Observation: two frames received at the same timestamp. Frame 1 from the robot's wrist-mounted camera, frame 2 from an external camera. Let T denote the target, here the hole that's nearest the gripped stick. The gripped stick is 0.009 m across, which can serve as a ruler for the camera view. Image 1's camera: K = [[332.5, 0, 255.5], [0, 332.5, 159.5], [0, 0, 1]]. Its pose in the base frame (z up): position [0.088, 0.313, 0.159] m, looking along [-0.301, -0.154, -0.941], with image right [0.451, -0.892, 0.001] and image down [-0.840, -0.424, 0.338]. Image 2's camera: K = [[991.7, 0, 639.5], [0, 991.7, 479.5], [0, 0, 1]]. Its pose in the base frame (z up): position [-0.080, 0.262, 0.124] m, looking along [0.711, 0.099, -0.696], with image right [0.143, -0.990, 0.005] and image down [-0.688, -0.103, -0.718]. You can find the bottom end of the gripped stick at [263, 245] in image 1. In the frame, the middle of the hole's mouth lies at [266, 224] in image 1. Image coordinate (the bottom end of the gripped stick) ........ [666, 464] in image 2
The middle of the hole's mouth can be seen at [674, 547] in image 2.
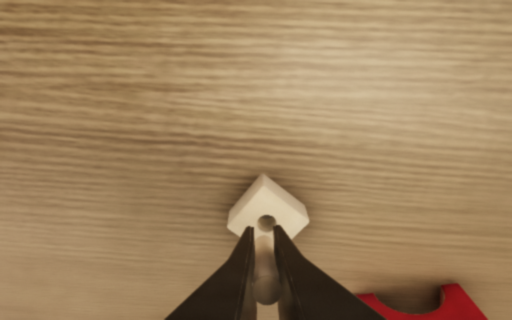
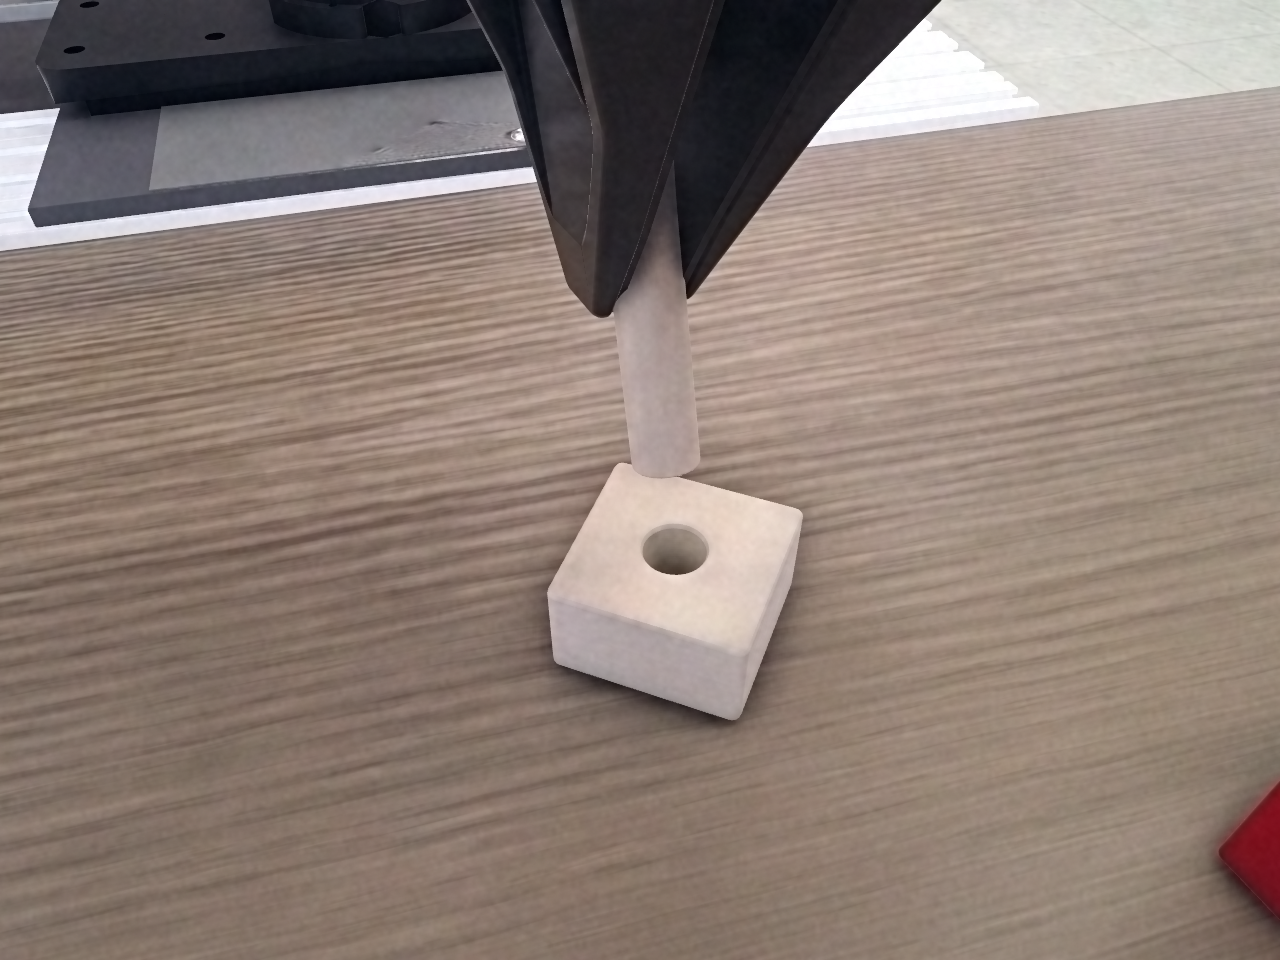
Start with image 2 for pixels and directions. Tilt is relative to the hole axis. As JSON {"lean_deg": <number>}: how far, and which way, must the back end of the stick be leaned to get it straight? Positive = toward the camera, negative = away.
{"lean_deg": 17}
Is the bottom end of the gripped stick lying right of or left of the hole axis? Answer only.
left
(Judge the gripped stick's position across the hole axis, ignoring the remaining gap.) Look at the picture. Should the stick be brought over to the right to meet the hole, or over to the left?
right
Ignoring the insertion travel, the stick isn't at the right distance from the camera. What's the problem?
It's too close to the camera.
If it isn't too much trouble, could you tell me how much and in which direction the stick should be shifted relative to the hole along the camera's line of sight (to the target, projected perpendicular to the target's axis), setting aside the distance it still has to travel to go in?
1.0 mm away from the camera
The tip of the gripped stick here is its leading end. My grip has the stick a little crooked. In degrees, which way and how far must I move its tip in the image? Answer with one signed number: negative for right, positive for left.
7°
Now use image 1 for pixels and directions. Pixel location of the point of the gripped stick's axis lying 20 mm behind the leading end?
[264, 259]
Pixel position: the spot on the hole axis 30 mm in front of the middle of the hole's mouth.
[269, 262]
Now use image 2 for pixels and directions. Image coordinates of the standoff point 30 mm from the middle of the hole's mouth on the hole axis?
[681, 383]
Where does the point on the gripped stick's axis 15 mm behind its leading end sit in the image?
[655, 356]
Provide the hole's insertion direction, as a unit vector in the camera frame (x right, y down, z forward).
[0.00, 0.72, 0.70]
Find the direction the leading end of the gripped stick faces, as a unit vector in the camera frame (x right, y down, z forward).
[0.10, 0.89, 0.44]
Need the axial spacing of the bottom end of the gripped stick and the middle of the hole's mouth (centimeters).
1.72 cm
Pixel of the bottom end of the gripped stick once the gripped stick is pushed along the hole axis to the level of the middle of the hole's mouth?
[663, 551]
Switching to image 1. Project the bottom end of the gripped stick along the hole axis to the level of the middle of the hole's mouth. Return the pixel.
[263, 224]
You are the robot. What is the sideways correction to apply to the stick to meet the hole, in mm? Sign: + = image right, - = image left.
+1.8 mm
